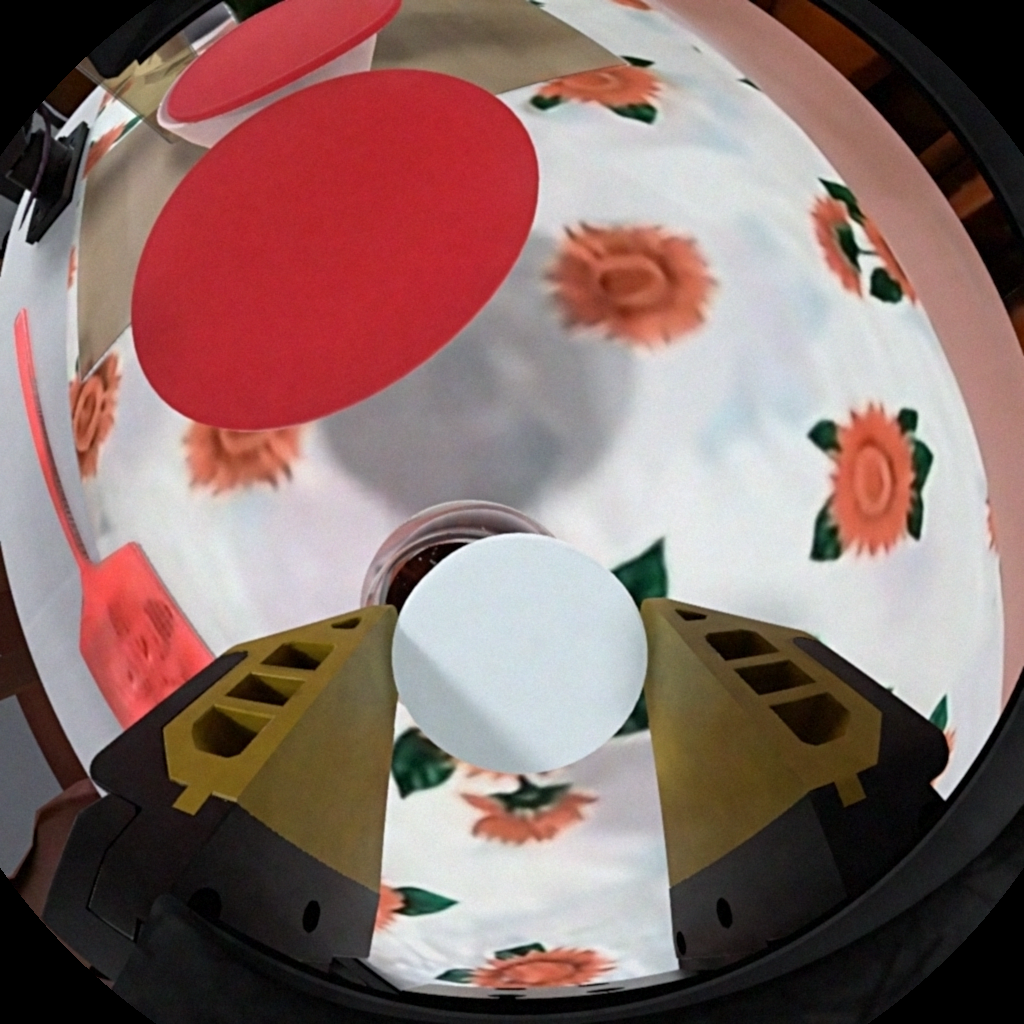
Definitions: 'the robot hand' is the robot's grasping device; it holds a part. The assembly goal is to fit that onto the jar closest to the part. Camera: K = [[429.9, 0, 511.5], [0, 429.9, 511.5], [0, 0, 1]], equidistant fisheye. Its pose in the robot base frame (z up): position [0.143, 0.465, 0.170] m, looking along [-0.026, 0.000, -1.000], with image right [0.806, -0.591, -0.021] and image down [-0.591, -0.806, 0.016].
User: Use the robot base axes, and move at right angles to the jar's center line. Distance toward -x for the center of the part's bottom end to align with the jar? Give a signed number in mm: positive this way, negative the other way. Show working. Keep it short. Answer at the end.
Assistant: Move to the right ≈ -14.6 mm, along [0.66, -0.75, 0.00]
Move away from the viewer ≈ 0.5 mm, along [-0.75, -0.66, 0.00]
x: -14.6 × 0.66 + 0.5 × -0.75 = -10.0 mm
Answer: +10.0
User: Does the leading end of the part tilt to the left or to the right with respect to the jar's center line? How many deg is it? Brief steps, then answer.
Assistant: Leading end at (519, 652)
10 mm back along its center line: (519, 667)
If it were straight, that would be at (519, 668)
The difference has a component of 0.3 px to the right
At about 4.67 px/mm, that's 0.3 / 4.67 = 0.1 mm
Its tail end leans asin(0.1 / 10) = 1° that way, so its leading end points to the left
Answer: 1° left
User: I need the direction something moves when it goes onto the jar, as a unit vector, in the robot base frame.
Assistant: [0.00, 0.00, -1.00]
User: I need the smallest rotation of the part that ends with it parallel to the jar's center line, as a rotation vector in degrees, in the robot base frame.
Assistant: [0, -1, 0]
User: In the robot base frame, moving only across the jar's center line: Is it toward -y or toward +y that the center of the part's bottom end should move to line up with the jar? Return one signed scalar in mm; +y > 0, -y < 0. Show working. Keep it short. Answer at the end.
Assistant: Move to the right ≈ -14.6 mm, along [0.66, -0.75, 0.00]
Move away from the viewer ≈ 0.5 mm, along [-0.75, -0.66, 0.00]
y: -14.6 × -0.75 + 0.5 × -0.66 = 10.6 mm
Answer: +10.6
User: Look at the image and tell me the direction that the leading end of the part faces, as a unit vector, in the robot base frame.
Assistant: [-0.01, 0.00, -1.00]
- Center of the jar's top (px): (460, 638)
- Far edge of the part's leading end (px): (495, 750)
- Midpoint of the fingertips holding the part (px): (519, 622)
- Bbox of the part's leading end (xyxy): [403, 533, 636, 752]
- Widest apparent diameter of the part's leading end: 234 px
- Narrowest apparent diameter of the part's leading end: 218 px
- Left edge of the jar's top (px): (360, 611)
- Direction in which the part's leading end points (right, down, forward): [0.01, -0.01, 1.00]
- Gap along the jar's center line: 2.4 mm
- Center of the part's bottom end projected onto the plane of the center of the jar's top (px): (519, 649)
